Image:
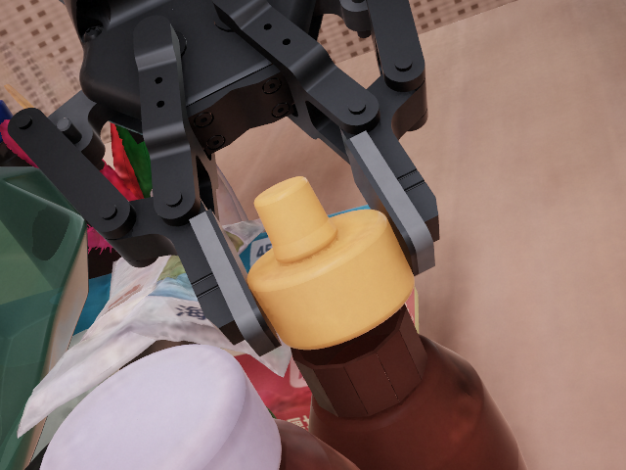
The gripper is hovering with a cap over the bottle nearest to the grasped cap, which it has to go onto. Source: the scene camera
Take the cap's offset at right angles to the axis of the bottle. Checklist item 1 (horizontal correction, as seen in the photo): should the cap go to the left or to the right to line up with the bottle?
Left
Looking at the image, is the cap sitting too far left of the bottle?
No
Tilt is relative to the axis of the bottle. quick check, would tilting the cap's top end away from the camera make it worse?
yes
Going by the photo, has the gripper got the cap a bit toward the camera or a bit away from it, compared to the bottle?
A bit toward the camera, 3 mm.
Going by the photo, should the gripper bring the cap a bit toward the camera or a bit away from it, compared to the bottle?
A bit away from the camera, 3 mm.
